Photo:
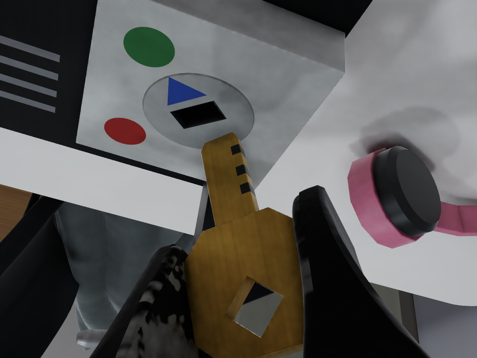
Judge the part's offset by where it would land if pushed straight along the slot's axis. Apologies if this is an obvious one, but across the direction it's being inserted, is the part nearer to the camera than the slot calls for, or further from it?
nearer

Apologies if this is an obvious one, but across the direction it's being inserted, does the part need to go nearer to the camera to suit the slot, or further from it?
further

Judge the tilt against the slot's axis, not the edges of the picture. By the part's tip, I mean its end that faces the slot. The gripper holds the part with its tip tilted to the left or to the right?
The tip is tilted to the left.

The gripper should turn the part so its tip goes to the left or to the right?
So the tip goes to the right.

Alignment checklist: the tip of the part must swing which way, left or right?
right

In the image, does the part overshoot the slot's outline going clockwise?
Yes.

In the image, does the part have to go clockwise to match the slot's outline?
No.

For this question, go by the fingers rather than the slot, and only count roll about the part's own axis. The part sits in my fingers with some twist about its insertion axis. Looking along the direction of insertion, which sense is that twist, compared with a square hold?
Clockwise

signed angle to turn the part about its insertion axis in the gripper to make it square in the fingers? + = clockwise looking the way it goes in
-4°

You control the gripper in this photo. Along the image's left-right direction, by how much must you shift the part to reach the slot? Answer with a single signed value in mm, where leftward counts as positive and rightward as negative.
+6.5 mm

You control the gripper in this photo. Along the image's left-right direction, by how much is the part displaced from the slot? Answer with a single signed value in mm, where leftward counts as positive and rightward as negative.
-6.5 mm
